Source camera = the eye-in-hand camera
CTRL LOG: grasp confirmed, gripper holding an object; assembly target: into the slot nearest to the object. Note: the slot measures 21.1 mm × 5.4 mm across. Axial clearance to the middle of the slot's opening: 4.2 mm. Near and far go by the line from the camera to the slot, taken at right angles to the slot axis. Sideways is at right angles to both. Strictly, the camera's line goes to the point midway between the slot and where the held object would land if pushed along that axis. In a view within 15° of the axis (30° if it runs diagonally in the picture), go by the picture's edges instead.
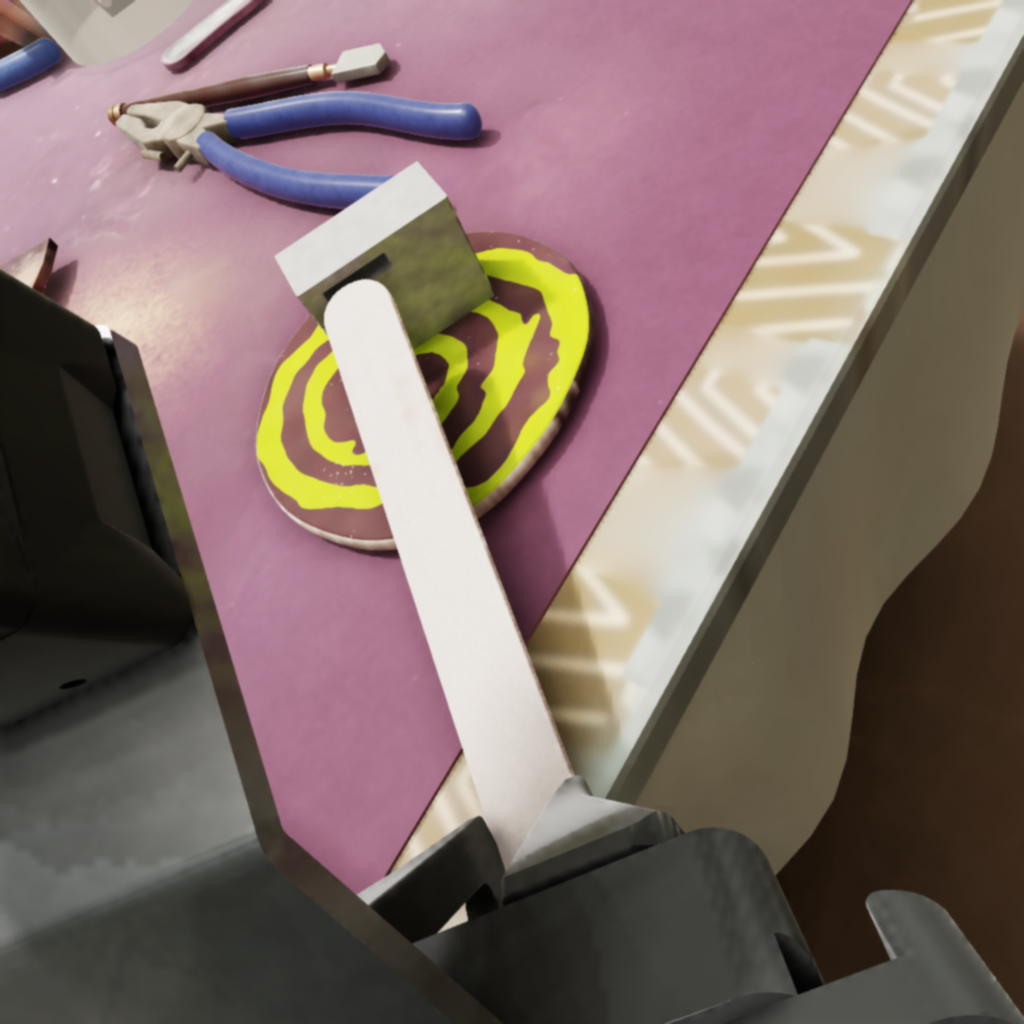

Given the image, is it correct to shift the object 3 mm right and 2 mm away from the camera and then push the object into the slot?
No. Tilt the object's rear end 10.3° right and 10.7° toward the camera, pivoting on its leading end. Roll it 2.0° clockwise, as seen from its rear end. Then make that move, and push it straight in.
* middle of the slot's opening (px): (357, 280)
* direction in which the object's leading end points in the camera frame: [-0.34, -0.84, 0.42]
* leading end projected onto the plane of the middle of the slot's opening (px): (345, 280)
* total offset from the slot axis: 3 mm
